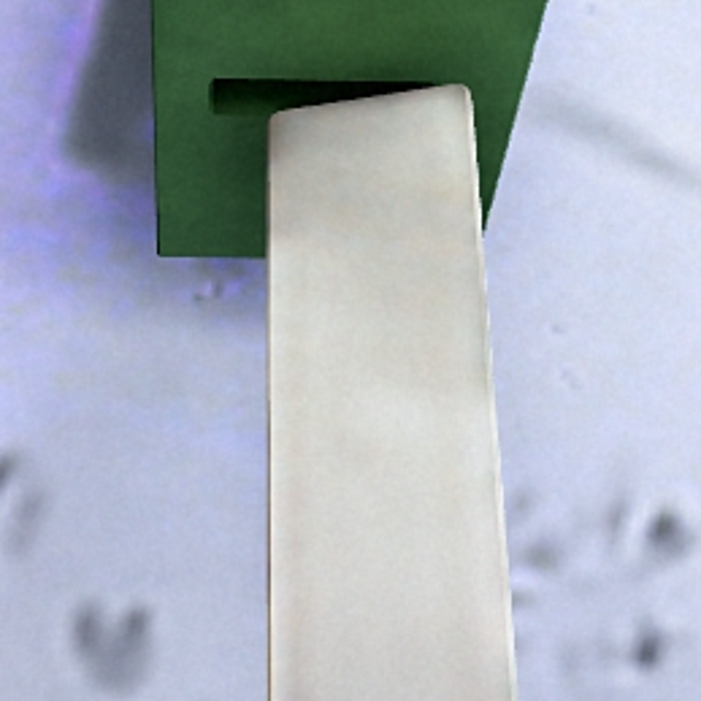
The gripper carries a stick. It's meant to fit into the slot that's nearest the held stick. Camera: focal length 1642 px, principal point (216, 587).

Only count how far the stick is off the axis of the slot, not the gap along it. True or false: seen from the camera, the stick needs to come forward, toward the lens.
False
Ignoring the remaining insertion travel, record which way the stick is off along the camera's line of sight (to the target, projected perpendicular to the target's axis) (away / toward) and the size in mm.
Toward, 2.1 mm
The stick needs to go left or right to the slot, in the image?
Left
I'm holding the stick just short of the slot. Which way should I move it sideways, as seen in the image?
Left.
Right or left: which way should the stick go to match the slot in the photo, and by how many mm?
Left, 4.1 mm
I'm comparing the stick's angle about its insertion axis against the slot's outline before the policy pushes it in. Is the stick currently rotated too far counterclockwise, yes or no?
Yes.
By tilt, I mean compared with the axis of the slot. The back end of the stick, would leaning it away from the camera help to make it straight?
Yes
